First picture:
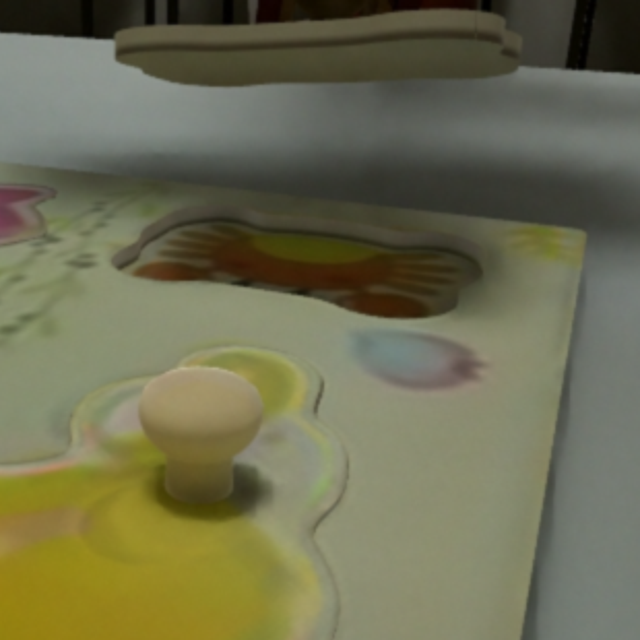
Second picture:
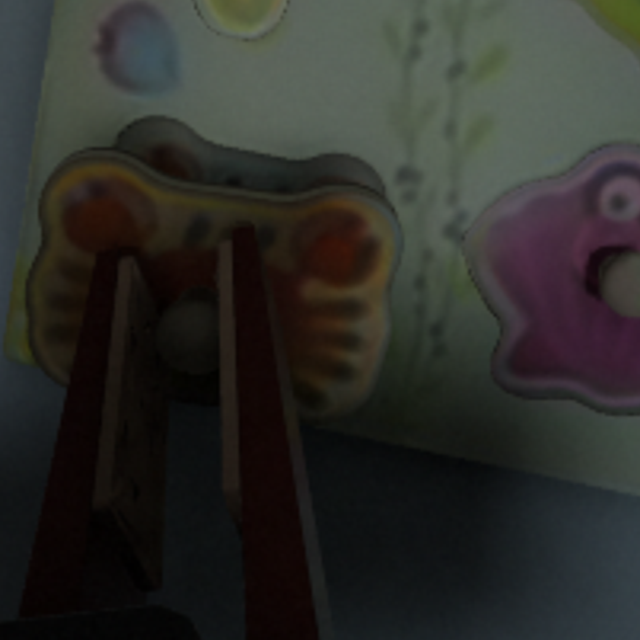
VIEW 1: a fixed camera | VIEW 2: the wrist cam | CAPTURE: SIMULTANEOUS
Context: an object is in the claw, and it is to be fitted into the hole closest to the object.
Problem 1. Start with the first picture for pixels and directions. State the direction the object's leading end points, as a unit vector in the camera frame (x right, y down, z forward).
[-0.01, 0.99, 0.13]
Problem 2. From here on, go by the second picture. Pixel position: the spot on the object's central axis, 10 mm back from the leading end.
[208, 321]
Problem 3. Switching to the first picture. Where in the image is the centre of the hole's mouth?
[298, 253]
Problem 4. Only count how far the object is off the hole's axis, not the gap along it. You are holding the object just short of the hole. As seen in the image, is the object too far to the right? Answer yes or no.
Yes
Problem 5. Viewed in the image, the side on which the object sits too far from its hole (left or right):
Right
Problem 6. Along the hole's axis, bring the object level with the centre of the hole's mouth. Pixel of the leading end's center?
[304, 253]
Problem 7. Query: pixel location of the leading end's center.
[317, 66]
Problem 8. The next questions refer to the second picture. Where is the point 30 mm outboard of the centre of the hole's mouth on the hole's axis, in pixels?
[219, 283]
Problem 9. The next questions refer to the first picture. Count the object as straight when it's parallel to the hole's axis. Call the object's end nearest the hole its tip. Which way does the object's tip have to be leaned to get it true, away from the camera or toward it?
Away
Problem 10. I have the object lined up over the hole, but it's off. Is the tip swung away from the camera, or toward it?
Toward the camera.
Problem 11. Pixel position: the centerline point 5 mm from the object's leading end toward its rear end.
[318, 34]
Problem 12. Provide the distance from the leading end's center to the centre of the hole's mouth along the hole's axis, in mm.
31.0
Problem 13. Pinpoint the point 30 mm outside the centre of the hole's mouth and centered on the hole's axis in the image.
[310, 73]
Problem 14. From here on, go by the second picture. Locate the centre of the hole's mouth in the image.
[234, 242]
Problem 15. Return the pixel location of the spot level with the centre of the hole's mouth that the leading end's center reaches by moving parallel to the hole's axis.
[229, 243]
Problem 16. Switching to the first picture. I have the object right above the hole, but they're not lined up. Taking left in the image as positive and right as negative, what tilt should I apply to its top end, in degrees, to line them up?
-2°
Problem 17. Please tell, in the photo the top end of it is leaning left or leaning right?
left
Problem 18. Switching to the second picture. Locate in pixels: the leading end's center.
[212, 286]
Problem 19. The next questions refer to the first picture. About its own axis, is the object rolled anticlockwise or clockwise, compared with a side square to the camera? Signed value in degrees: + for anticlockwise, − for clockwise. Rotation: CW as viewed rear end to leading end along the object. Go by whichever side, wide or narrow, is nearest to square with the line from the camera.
-14
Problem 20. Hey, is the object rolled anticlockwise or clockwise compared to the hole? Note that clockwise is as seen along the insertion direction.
anticlockwise
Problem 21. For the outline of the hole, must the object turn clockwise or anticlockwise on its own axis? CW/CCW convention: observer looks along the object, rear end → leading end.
clockwise
